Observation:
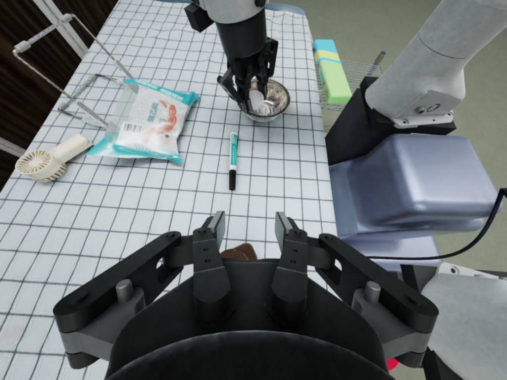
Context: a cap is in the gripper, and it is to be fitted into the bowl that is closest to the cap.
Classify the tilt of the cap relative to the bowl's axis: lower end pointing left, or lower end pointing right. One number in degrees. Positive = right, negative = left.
0

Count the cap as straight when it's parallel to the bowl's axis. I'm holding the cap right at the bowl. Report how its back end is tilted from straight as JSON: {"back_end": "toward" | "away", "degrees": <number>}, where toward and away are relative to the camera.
{"back_end": "toward", "degrees": 12}

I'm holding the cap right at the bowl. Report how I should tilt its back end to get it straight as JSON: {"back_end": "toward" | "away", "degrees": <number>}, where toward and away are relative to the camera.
{"back_end": "away", "degrees": 12}

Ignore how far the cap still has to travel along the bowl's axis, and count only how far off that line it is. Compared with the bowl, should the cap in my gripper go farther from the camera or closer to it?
It should go farther from the camera.

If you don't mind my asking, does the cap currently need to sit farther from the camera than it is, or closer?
farther
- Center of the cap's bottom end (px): (254,102)
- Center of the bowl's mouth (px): (263,97)
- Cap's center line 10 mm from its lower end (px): (254,99)
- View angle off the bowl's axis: 50°
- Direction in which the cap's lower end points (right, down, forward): [-0.02, 0.16, 0.99]

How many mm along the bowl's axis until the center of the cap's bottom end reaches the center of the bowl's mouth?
Can't tell exactly from this far: probably 0 to 48 mm. A closer look would settle it.
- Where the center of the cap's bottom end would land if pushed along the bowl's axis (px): (254,105)
